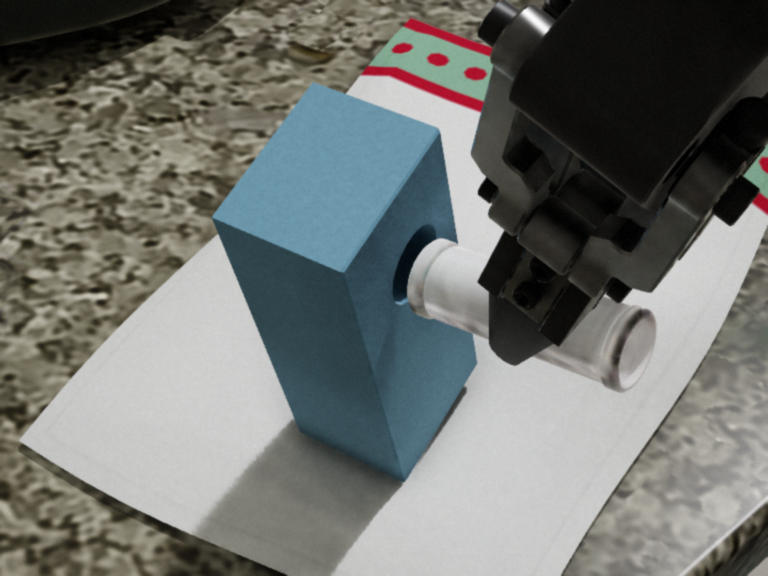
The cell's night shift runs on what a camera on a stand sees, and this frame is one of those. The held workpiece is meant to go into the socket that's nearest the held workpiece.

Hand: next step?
Tilt the held workpiece's back end 2° toward the bottom of the picture and 10° further from the camera, pivoting on its leading end. Move the held workpiece 1.2 mm toward the top of the picture and 4.0 mm nearer to the camera. Then push it straight in.

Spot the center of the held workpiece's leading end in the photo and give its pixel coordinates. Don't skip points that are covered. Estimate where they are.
(429, 276)

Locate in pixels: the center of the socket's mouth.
(414, 264)

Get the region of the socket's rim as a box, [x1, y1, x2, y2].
[392, 224, 436, 304]

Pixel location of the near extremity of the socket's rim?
(399, 258)

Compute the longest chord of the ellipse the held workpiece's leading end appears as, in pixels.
80 px

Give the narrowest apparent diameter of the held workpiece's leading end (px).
41 px

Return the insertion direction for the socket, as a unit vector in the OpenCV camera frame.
[-0.85, -0.36, 0.38]

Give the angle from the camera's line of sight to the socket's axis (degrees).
69°

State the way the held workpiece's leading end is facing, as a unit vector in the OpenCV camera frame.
[-0.79, -0.30, 0.54]

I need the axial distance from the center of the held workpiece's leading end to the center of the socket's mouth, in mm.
2.9 mm

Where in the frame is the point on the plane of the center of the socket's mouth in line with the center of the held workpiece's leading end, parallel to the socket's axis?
(418, 271)
